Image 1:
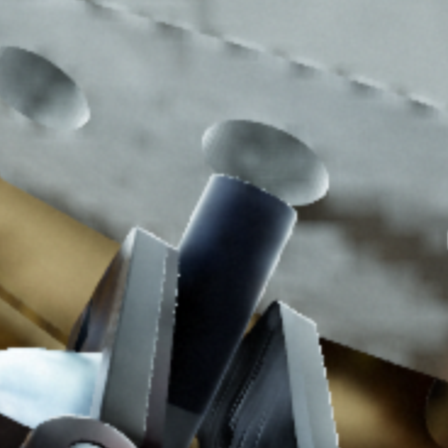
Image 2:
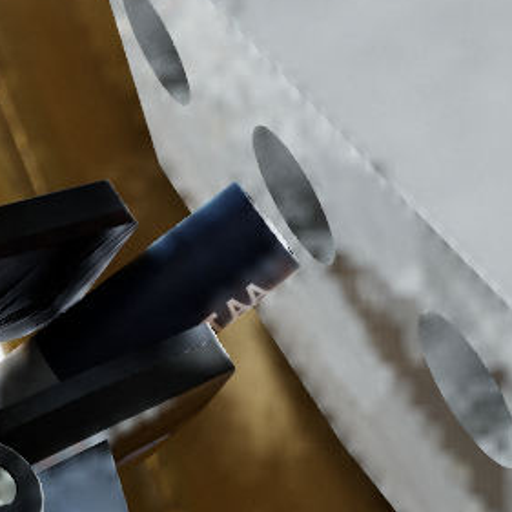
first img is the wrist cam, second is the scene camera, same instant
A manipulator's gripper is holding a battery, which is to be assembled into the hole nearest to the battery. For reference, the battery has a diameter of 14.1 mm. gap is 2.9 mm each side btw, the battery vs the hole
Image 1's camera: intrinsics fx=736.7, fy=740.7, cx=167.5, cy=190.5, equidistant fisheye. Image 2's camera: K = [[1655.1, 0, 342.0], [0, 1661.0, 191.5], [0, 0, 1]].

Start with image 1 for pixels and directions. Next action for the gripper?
Swing the battery's rear end 19 degrees toward the camera, pivoting on its leading end. Move the battery 2 mm toward the camera. Then push it straight in.
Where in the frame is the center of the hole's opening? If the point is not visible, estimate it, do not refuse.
(264, 165)
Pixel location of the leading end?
(255, 194)
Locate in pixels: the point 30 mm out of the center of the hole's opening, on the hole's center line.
(185, 345)
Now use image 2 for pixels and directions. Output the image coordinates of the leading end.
(270, 222)
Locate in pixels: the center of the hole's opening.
(292, 195)
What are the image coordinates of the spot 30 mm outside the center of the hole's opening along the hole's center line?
(83, 308)
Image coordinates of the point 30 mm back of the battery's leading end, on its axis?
(84, 366)
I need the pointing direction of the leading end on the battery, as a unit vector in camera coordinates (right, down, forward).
[0.79, -0.61, 0.00]
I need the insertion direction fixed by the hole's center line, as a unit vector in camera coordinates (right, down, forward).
[0.84, -0.46, 0.29]
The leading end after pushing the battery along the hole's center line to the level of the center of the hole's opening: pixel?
(296, 208)
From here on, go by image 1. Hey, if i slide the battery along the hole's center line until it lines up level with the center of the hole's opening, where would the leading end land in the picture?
(264, 173)
